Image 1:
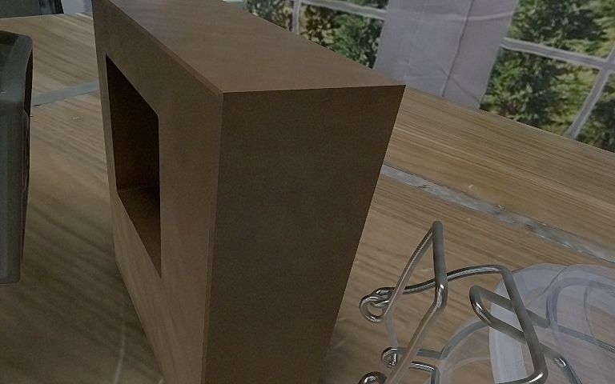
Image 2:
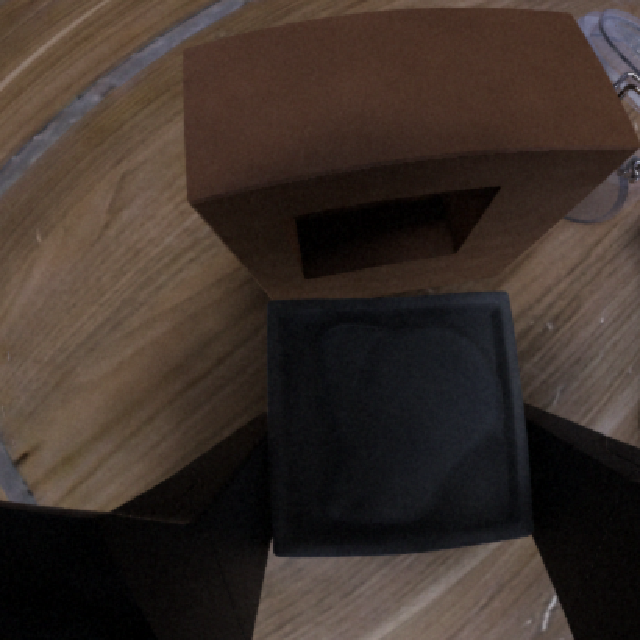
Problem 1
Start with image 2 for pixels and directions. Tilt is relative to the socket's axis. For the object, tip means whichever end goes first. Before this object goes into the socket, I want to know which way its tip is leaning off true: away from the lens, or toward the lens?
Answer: Away from the lens

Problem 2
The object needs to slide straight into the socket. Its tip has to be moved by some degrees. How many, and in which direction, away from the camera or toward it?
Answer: 10.3 degrees, toward the camera.

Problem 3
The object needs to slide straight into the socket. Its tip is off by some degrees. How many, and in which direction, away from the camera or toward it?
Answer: 10.3 degrees, away from the camera.

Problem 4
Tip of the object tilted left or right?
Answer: Right

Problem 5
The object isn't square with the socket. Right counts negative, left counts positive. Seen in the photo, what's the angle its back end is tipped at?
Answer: 6.4°

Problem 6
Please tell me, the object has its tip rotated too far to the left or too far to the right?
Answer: Too far to the right.

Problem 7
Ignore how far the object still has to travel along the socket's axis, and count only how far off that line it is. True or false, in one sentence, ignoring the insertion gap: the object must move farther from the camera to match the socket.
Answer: True, it must move farther from the camera.

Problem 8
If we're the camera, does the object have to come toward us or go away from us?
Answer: away from us

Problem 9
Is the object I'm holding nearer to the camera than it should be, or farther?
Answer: It's nearer than it should be.

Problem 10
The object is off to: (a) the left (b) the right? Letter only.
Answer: a

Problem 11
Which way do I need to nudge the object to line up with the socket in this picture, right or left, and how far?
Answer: Right, 6.5 mm
